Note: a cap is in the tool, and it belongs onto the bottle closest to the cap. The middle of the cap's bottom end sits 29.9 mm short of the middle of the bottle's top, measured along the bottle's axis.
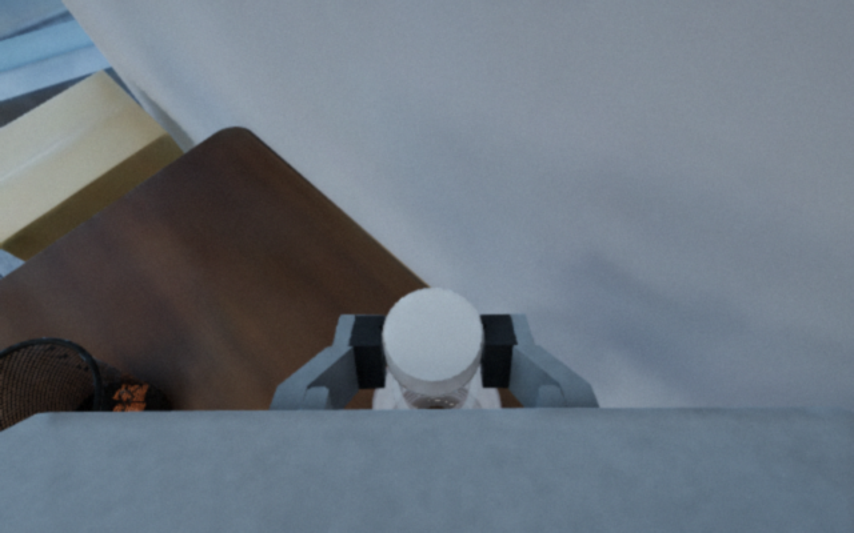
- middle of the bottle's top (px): [434, 383]
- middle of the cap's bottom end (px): [433, 350]
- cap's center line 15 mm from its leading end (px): [433, 335]
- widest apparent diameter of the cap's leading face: 94 px
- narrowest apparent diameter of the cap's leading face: 91 px
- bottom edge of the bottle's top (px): [435, 429]
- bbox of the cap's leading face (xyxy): [386, 307, 480, 398]
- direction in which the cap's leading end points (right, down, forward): [0.01, 0.46, 0.89]
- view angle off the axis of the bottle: 12°
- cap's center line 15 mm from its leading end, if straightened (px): [432, 336]
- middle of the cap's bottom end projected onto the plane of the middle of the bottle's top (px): [434, 372]
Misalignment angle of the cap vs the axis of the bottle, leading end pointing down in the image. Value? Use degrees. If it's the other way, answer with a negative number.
1
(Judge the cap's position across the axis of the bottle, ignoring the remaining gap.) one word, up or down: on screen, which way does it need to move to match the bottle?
down
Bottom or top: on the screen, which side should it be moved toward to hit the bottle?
bottom
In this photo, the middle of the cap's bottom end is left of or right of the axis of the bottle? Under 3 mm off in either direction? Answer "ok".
ok
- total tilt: 1°
